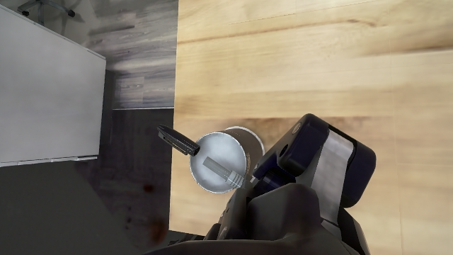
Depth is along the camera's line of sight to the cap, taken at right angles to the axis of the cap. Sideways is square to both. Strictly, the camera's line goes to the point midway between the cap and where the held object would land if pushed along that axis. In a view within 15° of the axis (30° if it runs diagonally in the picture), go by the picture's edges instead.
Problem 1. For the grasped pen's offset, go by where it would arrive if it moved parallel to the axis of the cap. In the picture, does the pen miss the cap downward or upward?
It misses downward in the picture.
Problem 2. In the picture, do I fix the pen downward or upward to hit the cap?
Fix it upward in the picture.
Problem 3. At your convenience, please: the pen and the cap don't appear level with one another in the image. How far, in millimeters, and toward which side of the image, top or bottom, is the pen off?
Toward the bottom, 3 mm
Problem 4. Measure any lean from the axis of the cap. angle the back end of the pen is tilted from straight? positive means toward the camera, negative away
-10°
